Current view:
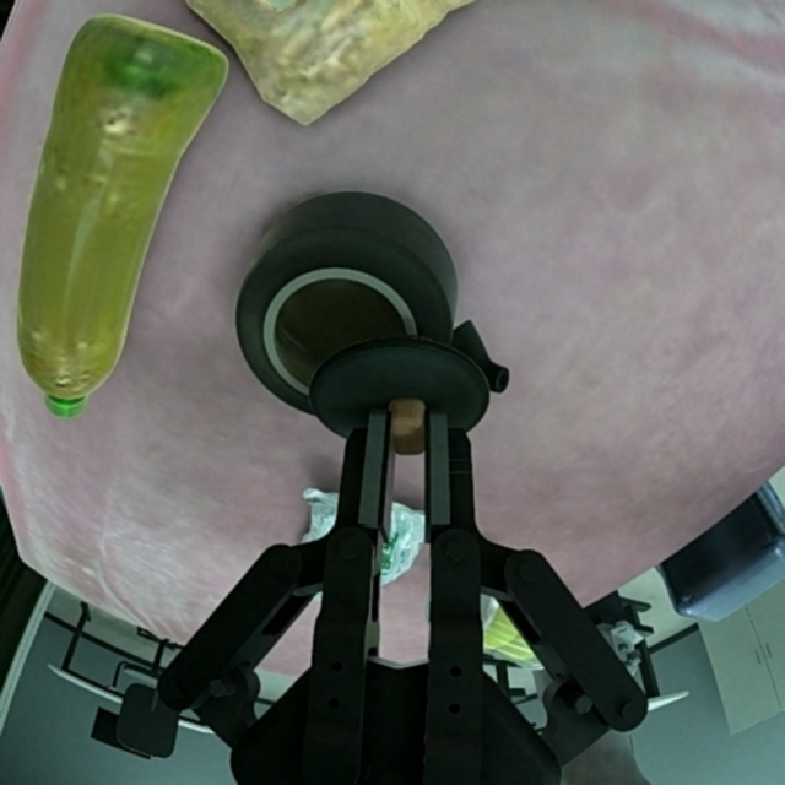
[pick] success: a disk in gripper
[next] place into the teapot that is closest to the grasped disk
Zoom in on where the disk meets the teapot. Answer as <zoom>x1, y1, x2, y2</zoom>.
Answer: <zoom>120, 10, 590, 480</zoom>
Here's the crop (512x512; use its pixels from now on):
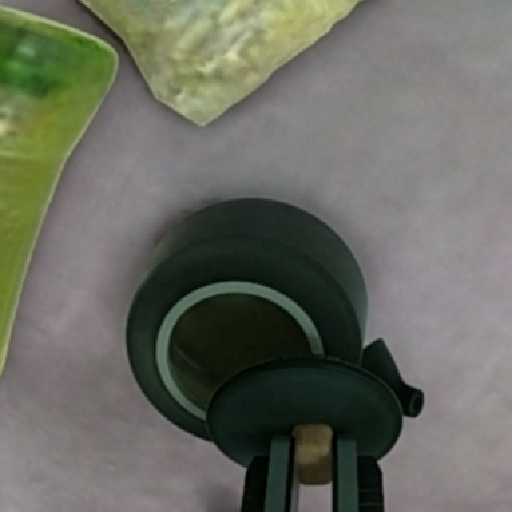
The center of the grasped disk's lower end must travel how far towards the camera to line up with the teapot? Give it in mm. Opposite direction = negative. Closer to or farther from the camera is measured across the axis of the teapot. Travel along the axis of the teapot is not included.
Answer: 2.8
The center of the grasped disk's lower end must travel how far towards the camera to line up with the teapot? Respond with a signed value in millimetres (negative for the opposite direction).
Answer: 2.8
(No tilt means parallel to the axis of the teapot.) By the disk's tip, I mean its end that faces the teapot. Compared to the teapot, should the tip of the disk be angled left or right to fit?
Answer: Right.
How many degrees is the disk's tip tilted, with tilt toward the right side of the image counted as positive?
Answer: -1.9°
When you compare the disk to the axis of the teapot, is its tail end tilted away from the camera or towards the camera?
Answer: Away
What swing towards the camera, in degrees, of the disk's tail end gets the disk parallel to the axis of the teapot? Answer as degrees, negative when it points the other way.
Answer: 16.1
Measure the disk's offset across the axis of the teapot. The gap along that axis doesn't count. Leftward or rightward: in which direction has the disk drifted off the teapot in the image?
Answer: Rightward
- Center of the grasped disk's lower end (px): (304, 398)
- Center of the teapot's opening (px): (238, 362)
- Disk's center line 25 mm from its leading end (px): (303, 466)
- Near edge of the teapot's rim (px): (244, 292)
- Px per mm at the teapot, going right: 2.9
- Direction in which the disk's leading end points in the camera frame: [0.02, -0.80, 0.61]
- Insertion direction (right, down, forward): [0.02, -0.59, 0.80]
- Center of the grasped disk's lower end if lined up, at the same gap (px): (233, 382)
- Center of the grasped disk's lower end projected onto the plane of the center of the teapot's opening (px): (304, 378)
